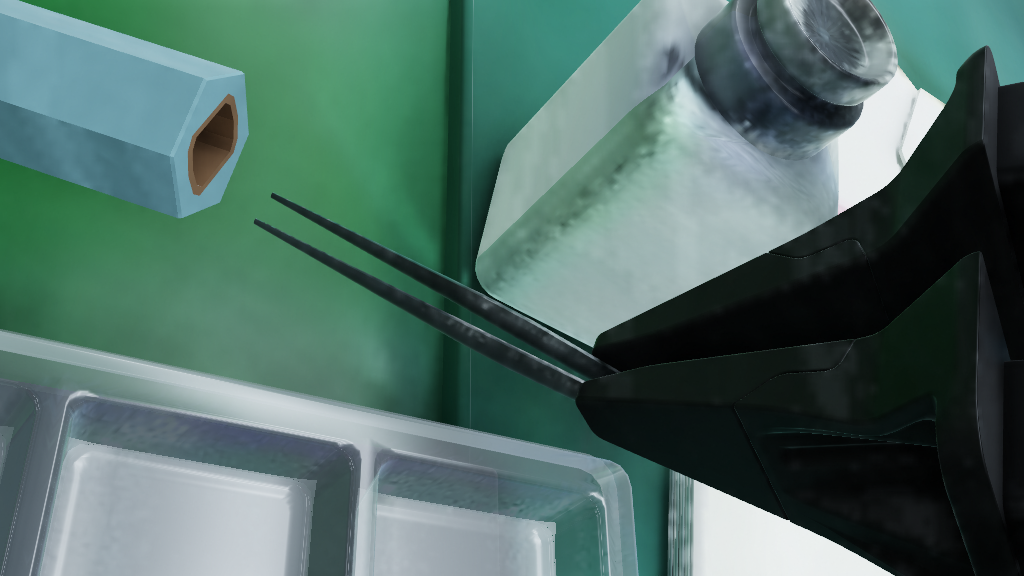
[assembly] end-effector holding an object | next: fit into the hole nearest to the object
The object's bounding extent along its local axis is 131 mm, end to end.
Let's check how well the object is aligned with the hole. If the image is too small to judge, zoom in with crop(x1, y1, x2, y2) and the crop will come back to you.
crop(130, 70, 460, 400)
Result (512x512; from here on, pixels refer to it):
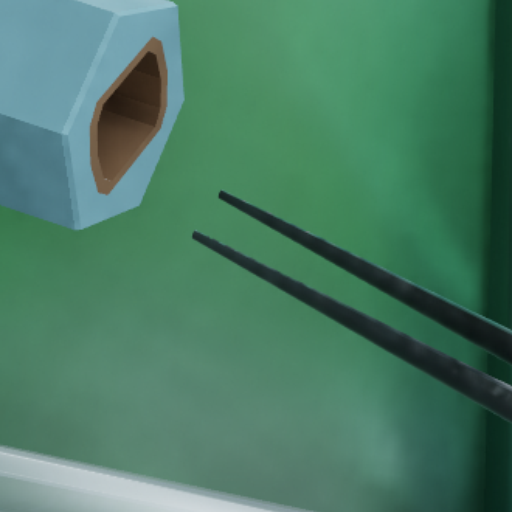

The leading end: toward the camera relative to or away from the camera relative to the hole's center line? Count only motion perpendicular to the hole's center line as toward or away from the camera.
Away

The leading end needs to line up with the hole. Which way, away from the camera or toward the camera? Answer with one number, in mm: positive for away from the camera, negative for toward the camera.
-3

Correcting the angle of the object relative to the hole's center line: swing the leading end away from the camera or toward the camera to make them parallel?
Away

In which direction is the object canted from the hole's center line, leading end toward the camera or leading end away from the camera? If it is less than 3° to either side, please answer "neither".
Toward

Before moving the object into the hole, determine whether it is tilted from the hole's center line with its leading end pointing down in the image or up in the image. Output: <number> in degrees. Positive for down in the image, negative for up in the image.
-10

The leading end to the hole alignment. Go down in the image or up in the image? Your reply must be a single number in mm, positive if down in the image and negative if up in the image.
-8

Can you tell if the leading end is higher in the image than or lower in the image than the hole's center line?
Lower
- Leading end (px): (206, 213)
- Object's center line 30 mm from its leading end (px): (447, 342)
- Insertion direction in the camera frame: [-0.94, -0.31, 0.11]
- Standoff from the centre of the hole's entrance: 11 mm
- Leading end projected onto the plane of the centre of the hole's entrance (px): (118, 184)
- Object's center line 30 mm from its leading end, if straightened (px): (460, 298)
